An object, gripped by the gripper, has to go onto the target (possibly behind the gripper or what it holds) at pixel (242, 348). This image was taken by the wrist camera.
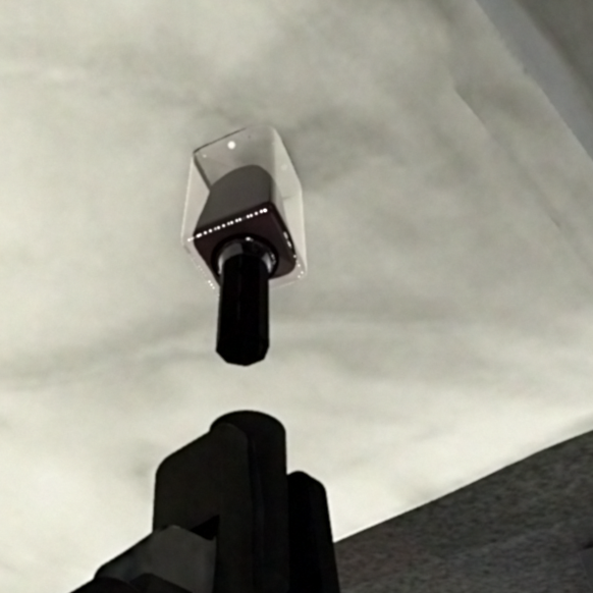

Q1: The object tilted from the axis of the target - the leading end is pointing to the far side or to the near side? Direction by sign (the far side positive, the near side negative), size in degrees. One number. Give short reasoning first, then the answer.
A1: If it were straight, the object would be seen about 54° from end-on
It's seen about 54° from end-on
Its tail end leans 54 - 54 = 0°
So: 0

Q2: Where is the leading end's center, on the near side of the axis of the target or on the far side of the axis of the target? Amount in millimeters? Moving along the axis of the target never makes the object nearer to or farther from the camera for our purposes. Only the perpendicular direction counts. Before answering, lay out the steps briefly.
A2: Leading end at (247, 432), target at (242, 348)
Gap along the axis ≈ 20.9 mm
Pushed straight on, it lands at (248, 361)
Its miss has a component of 12.4 px to the far side
Scale that way ≈ 2.88 px/mm
Offset = 12.4 / 2.88 = 4.3 mm
So: 4.3 mm to the far side
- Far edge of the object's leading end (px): (246, 454)
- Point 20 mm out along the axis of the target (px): (240, 417)
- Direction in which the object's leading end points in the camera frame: [0.07, -0.75, 0.66]
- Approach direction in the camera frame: [0.06, -0.75, 0.66]
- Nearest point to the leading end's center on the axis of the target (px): (240, 420)
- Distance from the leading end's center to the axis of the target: 4.6 mm
